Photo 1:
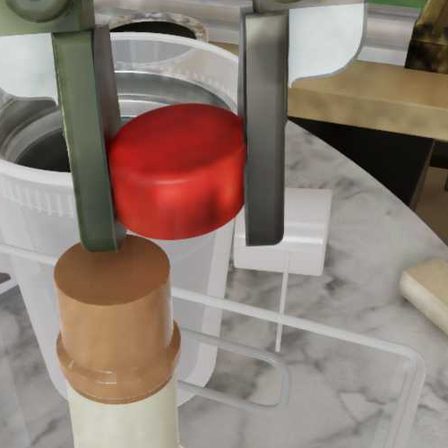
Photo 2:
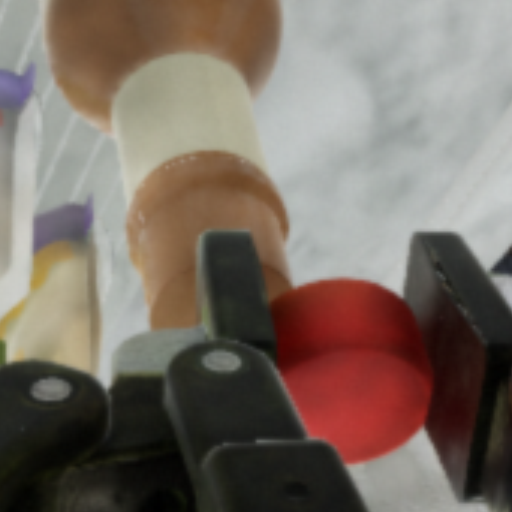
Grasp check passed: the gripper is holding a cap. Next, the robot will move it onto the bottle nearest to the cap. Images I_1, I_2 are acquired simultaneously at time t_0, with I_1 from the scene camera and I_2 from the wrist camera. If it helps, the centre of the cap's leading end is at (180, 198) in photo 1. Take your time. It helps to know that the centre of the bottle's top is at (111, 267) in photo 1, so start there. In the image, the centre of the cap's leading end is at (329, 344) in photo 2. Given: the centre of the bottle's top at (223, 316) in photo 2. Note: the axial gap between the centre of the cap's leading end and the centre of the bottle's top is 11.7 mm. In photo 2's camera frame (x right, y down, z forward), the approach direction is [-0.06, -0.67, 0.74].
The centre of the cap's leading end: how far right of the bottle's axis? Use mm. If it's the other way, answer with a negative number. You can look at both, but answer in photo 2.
14.1

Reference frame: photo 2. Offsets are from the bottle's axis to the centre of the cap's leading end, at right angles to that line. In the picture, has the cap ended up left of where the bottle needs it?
No

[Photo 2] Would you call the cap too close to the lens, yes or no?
Yes

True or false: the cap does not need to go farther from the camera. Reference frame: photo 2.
False

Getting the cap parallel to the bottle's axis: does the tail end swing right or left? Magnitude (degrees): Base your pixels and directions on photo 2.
4.0° right
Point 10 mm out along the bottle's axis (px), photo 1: (106, 223)
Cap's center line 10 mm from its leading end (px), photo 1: (175, 148)
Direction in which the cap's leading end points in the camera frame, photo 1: [0.12, 0.66, 0.74]
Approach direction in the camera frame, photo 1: [0.05, 0.67, 0.74]
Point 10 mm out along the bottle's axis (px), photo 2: (231, 363)
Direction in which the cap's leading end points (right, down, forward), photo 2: [0.01, -0.68, 0.73]
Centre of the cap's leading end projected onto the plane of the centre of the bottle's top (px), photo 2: (315, 288)
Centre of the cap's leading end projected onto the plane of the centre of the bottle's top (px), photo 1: (181, 251)
